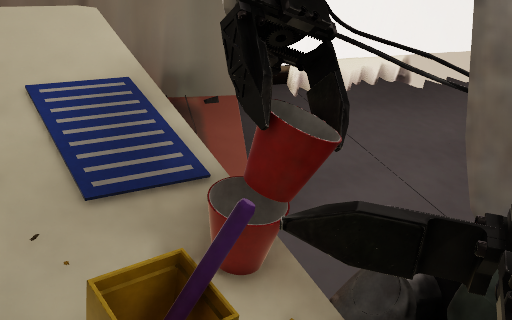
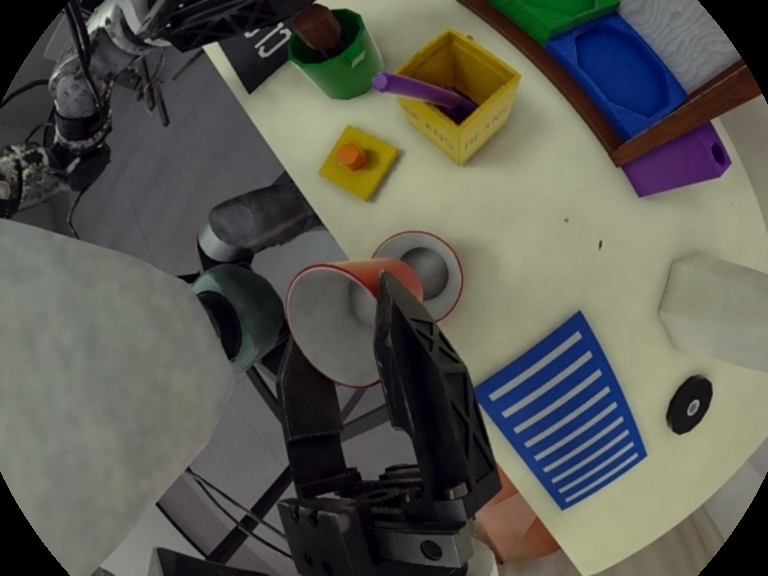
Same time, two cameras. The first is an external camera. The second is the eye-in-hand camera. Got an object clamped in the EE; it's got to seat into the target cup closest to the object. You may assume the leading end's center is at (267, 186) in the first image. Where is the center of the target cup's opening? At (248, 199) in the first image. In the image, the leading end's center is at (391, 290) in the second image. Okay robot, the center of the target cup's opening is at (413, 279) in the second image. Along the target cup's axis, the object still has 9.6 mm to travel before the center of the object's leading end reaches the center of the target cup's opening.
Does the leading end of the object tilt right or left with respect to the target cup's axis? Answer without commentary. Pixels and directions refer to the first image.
left
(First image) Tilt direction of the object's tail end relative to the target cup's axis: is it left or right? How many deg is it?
right, 14.6 degrees
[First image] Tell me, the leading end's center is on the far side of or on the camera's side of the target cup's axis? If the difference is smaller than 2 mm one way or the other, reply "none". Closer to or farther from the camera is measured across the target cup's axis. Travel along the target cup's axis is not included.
far side
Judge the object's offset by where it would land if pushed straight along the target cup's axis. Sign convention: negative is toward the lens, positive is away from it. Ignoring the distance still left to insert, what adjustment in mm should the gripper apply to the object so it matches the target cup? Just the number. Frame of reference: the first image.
-4.5
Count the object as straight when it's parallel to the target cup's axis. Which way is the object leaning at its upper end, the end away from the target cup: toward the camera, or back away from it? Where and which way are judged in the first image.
Back away from it
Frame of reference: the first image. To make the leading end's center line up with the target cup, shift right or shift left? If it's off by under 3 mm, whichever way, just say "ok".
left
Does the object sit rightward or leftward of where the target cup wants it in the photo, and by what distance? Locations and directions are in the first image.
Rightward, 10.5 mm
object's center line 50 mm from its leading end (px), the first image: (303, 119)
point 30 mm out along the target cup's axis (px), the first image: (256, 160)
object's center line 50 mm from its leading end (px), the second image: (334, 331)
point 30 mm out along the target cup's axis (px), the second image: (404, 286)
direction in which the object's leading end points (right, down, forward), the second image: [0.47, -0.31, 0.83]
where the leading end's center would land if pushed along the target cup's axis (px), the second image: (395, 288)
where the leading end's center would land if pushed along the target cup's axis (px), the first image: (265, 198)
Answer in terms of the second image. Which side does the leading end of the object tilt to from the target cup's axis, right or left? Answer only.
right
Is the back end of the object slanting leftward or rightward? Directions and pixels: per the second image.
It slants leftward.
